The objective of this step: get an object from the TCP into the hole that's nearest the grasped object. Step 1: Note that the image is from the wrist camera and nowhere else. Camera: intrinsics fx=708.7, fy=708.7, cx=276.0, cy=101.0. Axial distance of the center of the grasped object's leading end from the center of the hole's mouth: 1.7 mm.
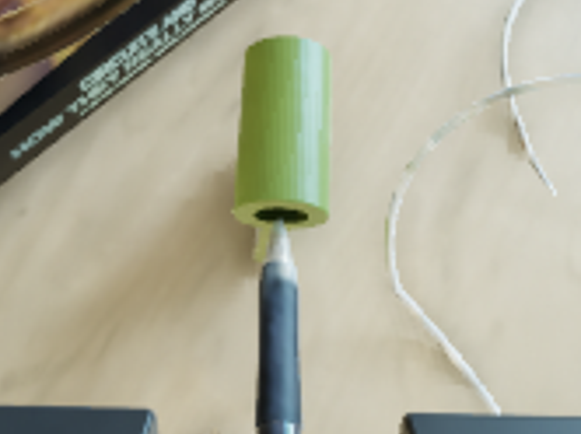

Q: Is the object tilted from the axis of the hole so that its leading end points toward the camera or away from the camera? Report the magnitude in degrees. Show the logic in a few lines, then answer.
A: If it were straight, the object would be seen about 73° from end-on
It's seen about 53° from end-on
Its rear end leans 73 - 53 = 20° toward the camera, so its leading end points away from the camera
So: Away, 20°

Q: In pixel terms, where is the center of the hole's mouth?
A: (281, 216)

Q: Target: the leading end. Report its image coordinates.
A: (278, 222)

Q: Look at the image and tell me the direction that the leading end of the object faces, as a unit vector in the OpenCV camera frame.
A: [0.02, -0.68, 0.73]

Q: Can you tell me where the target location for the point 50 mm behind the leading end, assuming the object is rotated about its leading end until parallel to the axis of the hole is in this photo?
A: (269, 414)
